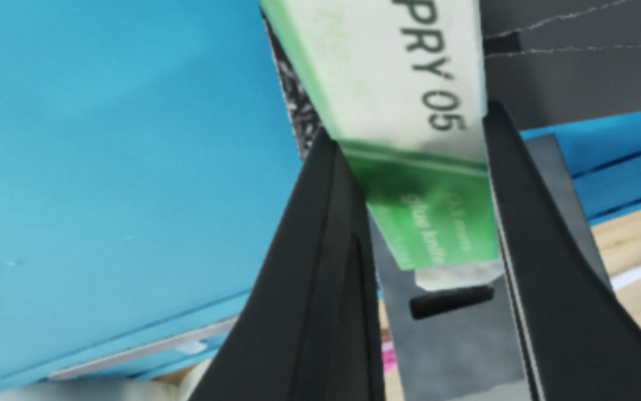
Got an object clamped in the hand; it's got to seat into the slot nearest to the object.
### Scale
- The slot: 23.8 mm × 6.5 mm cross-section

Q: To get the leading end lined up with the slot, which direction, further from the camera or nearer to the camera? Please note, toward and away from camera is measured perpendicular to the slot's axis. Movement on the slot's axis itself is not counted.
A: further
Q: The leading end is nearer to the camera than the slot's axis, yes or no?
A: yes
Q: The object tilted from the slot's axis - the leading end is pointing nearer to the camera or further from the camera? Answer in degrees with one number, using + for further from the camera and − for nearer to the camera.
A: 0.2
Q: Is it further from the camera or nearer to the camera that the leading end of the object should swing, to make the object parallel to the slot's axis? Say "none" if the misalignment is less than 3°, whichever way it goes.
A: none
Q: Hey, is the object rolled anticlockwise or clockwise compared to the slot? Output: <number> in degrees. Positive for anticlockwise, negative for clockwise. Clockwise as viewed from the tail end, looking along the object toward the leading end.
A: -7.5
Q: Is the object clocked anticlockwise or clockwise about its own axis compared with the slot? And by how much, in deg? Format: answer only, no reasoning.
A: clockwise, 7.5°
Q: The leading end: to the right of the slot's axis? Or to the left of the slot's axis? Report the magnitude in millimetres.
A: right, 2.4 mm
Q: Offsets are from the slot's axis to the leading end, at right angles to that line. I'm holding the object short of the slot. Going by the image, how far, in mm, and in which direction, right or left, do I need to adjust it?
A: 2.4 mm, left
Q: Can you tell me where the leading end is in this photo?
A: (459, 287)
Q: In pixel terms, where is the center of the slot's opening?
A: (452, 298)
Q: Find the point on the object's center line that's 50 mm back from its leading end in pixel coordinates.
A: (433, 183)
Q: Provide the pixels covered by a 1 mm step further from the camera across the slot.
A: 3.5
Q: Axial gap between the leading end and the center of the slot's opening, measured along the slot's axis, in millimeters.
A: 23.6 mm
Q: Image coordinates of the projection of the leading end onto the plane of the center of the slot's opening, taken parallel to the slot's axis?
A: (467, 318)
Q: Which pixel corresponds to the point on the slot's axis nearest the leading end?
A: (443, 265)
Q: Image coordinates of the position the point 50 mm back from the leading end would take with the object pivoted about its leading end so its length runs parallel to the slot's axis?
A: (435, 182)
